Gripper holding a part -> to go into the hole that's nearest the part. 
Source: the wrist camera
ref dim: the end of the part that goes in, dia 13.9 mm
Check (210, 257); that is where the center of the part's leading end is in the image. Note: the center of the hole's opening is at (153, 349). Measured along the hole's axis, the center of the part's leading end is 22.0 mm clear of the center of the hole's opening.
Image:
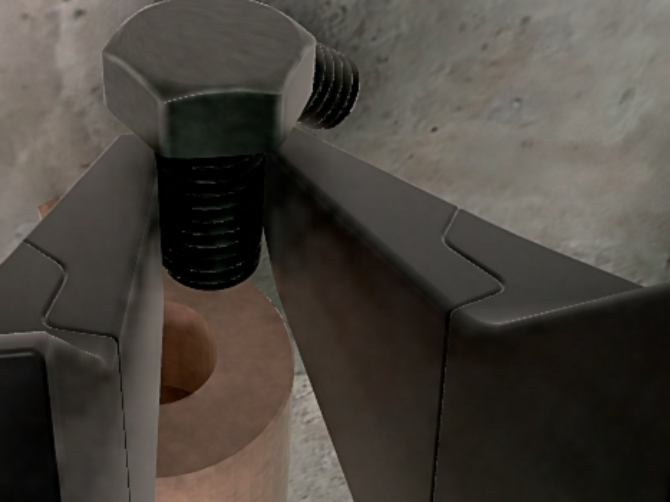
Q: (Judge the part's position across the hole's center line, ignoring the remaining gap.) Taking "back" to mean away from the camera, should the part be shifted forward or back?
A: back

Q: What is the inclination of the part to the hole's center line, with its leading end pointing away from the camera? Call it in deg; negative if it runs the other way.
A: 0.8

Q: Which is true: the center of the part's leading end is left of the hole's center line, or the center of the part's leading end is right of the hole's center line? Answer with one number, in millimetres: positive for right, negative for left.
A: 8.6

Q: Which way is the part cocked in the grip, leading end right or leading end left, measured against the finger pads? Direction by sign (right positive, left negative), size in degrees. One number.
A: -0.2

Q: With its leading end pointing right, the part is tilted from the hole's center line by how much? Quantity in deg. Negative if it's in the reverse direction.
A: -0.8
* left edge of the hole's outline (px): (88, 351)
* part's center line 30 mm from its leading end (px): (211, 65)
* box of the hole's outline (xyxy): [88, 299, 218, 405]
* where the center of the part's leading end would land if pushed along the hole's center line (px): (212, 369)
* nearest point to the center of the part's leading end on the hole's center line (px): (145, 238)
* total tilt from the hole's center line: 1.1°
